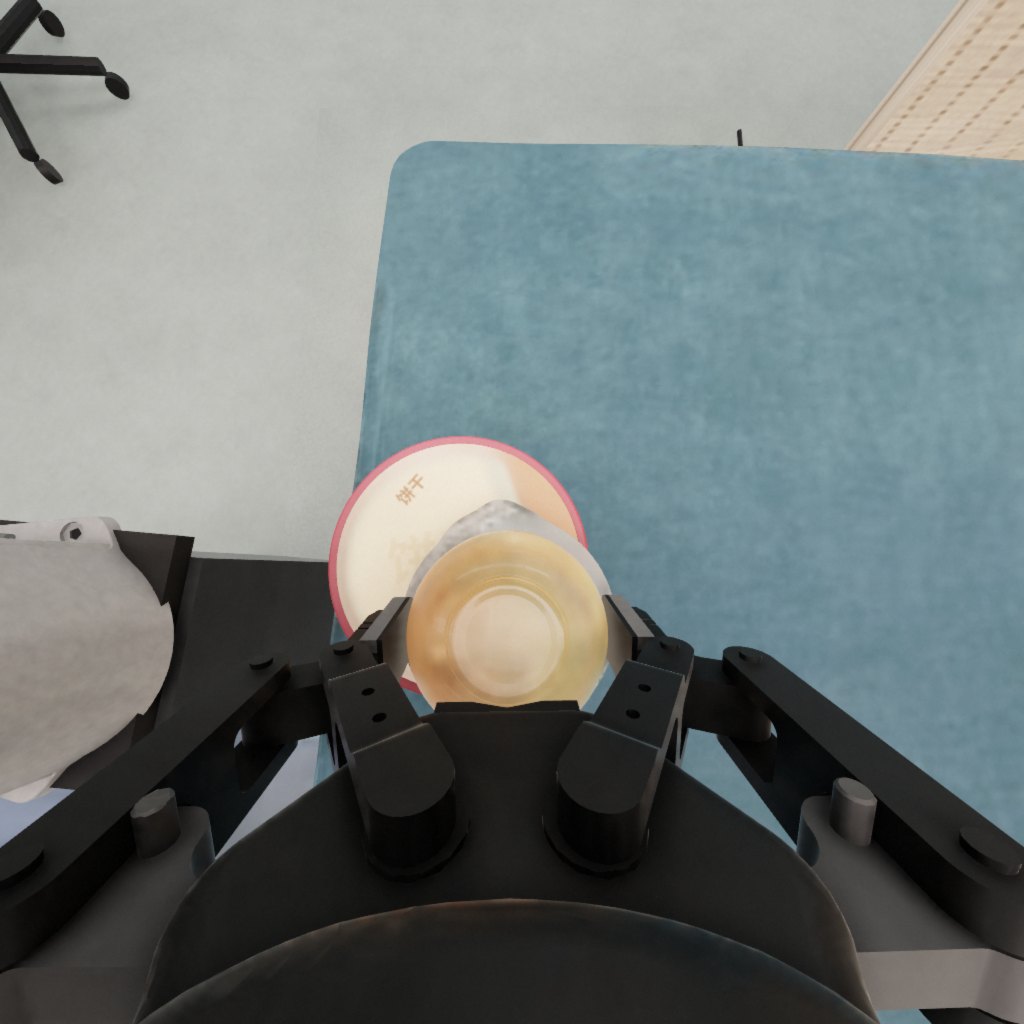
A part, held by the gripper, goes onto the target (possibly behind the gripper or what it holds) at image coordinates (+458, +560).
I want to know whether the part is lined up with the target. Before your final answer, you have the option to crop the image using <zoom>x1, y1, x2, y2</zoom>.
<zoom>260, 310, 840, 890</zoom>
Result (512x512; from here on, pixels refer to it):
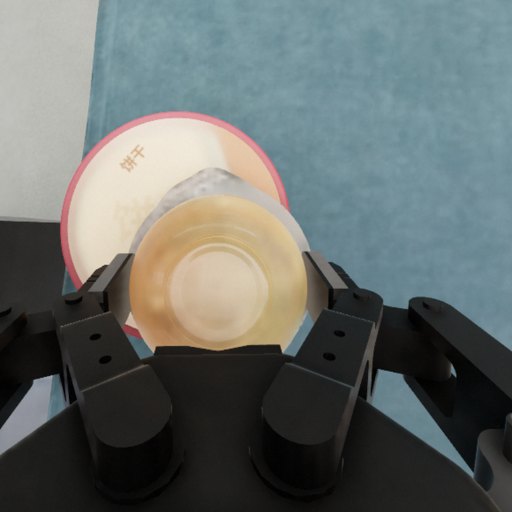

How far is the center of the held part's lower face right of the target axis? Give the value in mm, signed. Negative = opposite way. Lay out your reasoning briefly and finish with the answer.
Leading end at [218, 264], target at [175, 221]
Gap along the axis ≈ 5.7 mm
Pushed straight on, it lands at [218, 263]
Its miss has a component of 43.4 px right
Scale that way ≈ 1.95 px/mm
Offset = 43.4 / 1.95 = 22.3 mm
So: 22.3

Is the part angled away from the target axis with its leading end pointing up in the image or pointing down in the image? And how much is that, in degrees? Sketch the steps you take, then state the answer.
Leading end at [218, 264]
50 mm back along its center line: [216, 274]
If it were straight, that would be at [216, 280]
The difference has a component of 6.3 px up in the image
At about 3.03 px/mm, that's 6.3 / 3.03 = 2.1 mm
Its back end leans asin(2.1 / 50) = 2° that way, so its leading end points down in the image
So: down, 2°

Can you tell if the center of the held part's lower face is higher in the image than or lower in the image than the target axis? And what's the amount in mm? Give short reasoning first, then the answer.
Leading end at [218, 264], target at [175, 221]
Gap along the axis ≈ 5.7 mm
Pushed straight on, it lands at [218, 263]
Its miss has a component of 42.0 px down in the image
Scale that way ≈ 1.99 px/mm
Offset = 42.0 / 1.99 = 21.1 mm
So: lower, 21.1 mm
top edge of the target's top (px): [177, 110]
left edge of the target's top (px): [59, 221]
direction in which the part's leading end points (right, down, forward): [0.00, 0.19, 0.98]
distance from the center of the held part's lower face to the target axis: 30.7 mm
